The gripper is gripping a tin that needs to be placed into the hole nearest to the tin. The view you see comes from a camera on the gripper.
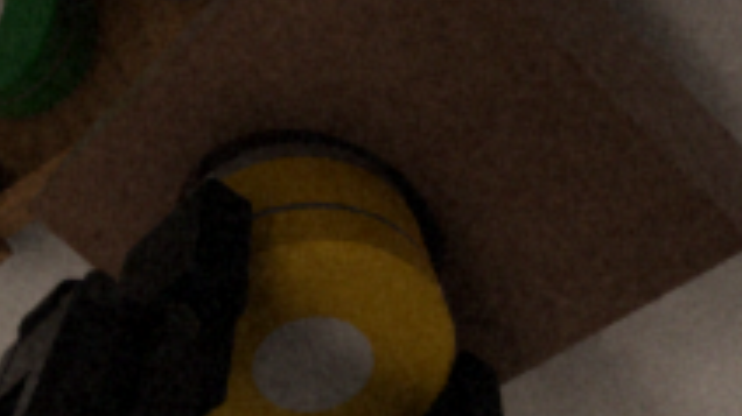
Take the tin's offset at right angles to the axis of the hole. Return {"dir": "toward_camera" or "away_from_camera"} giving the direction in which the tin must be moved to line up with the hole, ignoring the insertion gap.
{"dir": "away_from_camera"}
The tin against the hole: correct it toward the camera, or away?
away
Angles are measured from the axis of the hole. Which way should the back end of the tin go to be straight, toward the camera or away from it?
Away from the camera, by 11°.
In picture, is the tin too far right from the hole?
No
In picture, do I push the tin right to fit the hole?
Yes
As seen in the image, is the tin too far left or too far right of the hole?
Too far left
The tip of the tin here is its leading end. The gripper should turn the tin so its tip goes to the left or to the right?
So the tip goes to the right.
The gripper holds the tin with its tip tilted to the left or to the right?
The tip is tilted to the left.
